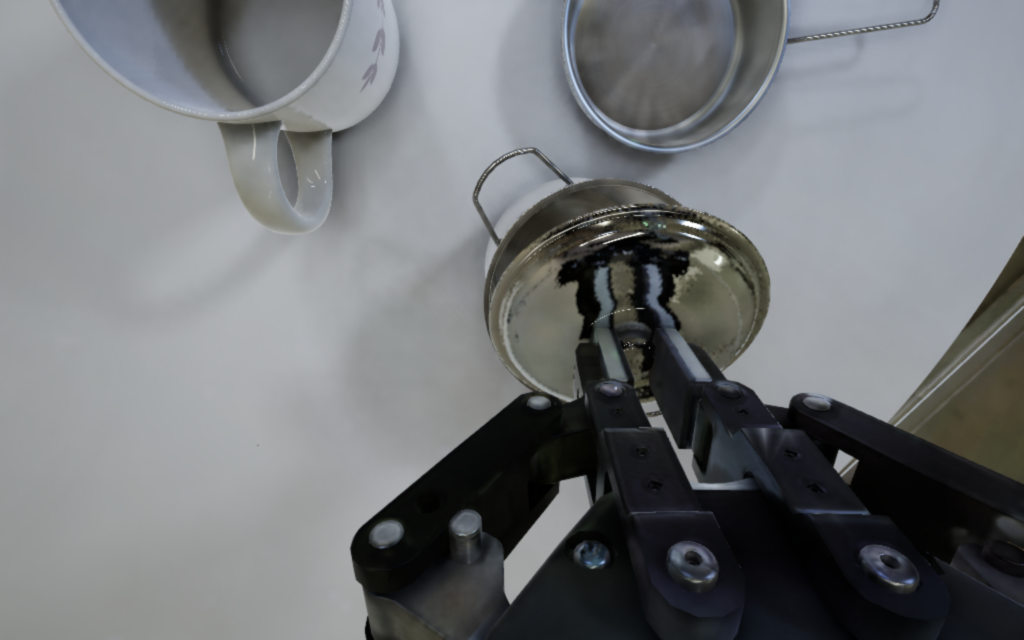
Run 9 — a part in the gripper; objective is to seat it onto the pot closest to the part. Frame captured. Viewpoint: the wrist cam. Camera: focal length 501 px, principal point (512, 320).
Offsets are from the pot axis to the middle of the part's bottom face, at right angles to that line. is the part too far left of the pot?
no
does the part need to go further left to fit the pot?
yes
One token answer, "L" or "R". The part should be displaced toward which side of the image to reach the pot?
L
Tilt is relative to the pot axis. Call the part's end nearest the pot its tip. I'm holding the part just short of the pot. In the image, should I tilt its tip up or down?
Down
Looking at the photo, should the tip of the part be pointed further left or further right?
It should be pointed further left.
